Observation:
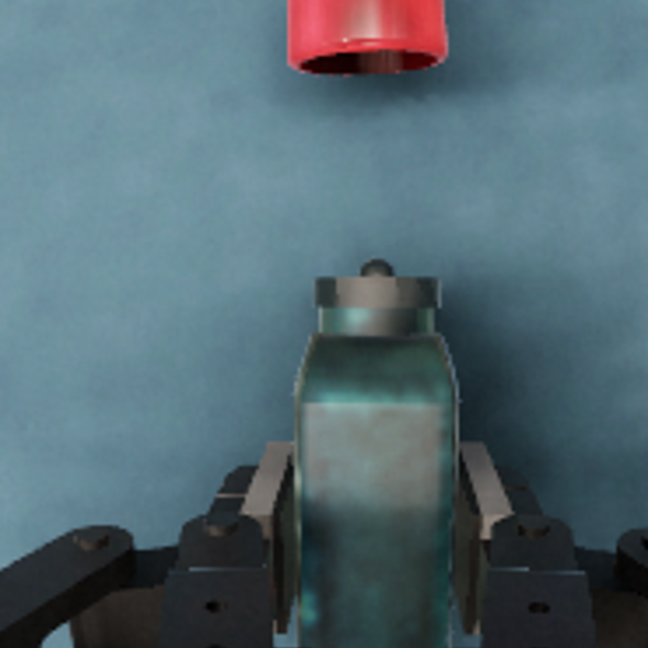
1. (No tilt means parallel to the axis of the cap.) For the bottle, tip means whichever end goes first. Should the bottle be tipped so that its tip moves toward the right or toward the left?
Its tip should move toward the left.
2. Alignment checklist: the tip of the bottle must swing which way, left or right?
left
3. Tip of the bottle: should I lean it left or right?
Left.
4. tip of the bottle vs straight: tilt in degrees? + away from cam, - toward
+7°
